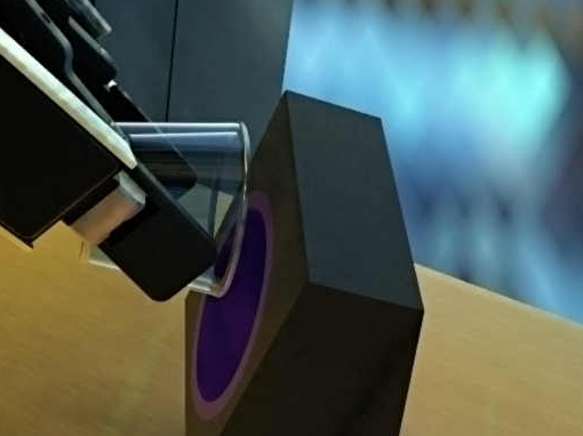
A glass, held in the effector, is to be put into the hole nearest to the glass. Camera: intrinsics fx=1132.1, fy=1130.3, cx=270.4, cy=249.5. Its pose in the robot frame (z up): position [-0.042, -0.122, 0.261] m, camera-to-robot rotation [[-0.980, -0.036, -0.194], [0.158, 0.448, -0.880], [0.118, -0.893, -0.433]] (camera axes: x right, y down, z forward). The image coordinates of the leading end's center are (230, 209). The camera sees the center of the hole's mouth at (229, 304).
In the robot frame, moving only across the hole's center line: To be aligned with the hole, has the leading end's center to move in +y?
yes
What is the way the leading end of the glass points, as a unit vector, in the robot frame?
[-1.00, 0.00, -0.08]
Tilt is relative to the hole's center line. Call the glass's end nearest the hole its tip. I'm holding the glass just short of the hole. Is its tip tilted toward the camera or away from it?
Toward the camera.
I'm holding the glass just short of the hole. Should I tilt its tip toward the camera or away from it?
Away from the camera.
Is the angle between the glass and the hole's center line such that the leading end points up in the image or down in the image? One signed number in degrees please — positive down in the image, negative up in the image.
-8
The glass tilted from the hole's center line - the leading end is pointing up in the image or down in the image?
up
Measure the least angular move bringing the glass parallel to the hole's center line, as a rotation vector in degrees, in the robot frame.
[0, -8, 0]
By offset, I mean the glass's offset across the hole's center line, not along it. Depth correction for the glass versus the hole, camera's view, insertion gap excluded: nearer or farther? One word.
nearer
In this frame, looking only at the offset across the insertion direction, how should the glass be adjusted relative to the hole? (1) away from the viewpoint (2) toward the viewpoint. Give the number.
2
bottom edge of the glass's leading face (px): (219, 297)
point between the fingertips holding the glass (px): (186, 239)
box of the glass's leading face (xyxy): [211, 122, 251, 297]
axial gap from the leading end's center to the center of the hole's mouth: 5 mm
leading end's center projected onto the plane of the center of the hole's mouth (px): (246, 213)
